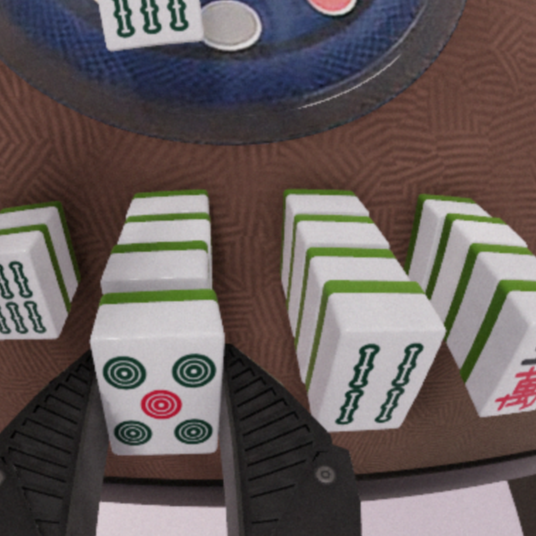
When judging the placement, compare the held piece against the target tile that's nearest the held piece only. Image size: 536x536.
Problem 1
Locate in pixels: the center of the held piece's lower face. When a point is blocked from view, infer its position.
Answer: (162, 352)

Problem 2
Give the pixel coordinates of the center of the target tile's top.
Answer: (159, 335)

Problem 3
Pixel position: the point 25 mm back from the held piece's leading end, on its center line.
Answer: (161, 404)

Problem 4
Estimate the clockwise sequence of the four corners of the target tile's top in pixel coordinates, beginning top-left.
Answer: (97, 279), (208, 276), (210, 381), (122, 381)

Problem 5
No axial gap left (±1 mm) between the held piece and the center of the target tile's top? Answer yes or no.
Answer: No

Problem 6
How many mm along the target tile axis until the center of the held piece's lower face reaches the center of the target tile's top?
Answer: 9.0 mm

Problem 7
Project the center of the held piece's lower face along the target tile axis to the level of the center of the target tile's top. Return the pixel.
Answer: (164, 335)

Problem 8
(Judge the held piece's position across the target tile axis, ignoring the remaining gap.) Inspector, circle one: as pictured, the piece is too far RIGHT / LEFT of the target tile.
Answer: Right

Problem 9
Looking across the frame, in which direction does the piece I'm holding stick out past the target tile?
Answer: To the right.

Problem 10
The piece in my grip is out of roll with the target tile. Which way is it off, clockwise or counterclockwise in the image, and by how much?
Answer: Clockwise, by 2°.

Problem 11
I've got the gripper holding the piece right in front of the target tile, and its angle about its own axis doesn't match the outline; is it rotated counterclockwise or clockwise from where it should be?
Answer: It's rotated 2° clockwise from where it should be.

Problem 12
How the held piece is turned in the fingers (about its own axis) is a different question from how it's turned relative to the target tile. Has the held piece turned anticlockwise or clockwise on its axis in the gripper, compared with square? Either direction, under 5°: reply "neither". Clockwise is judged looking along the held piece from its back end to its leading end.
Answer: neither

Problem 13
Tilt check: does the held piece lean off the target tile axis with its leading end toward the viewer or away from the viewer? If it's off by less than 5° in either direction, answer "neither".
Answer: Away

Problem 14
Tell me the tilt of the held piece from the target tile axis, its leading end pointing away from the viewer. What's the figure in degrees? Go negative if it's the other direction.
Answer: 7

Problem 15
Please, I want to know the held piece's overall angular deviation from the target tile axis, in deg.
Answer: 8°
